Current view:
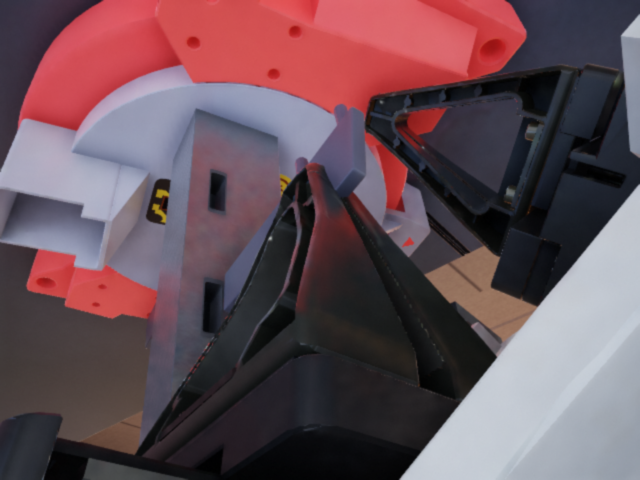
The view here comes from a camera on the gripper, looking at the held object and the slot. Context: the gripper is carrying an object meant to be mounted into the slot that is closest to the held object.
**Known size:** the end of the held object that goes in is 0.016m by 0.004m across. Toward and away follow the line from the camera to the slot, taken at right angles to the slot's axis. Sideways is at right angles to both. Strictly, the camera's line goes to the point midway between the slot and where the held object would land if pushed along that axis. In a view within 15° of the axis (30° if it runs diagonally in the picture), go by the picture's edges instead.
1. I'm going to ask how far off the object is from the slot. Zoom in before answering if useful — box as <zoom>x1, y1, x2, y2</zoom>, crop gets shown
<zoom>170, 250, 270, 350</zoom>
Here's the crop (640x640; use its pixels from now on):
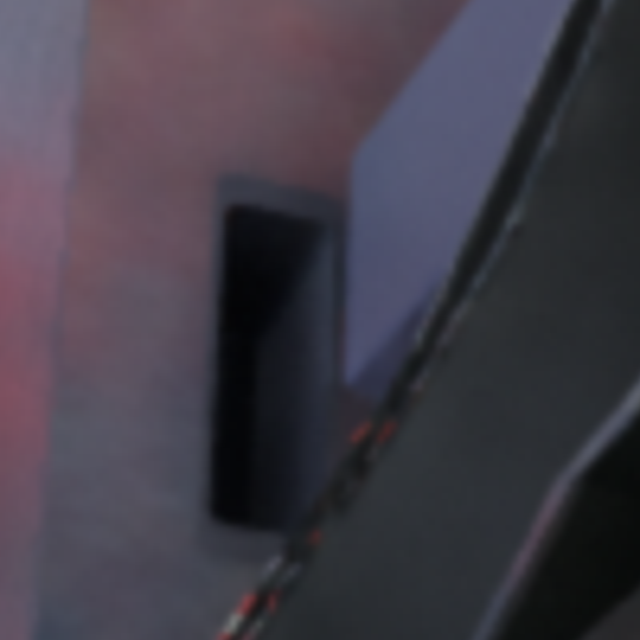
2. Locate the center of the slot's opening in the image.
(273, 366)
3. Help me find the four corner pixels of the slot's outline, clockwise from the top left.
(225, 200), (334, 224), (324, 542), (207, 521)
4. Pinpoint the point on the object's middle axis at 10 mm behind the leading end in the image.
(485, 153)
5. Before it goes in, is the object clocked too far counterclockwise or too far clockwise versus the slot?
clockwise
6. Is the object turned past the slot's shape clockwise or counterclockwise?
clockwise
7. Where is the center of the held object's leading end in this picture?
(379, 287)
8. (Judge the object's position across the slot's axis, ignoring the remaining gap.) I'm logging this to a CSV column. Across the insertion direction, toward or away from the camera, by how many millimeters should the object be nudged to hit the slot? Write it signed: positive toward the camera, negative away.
3.5
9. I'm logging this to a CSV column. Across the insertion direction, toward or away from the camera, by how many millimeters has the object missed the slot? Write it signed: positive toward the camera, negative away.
-3.5
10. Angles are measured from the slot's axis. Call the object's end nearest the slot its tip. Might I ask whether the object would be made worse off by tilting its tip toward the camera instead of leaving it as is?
Yes
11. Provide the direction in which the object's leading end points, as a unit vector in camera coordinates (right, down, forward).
[-0.56, 0.65, 0.51]
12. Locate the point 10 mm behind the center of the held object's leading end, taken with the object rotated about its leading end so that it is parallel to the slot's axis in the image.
(462, 170)
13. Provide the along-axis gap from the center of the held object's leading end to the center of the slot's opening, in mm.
4.8 mm
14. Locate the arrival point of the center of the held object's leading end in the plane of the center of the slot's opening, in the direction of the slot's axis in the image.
(342, 339)
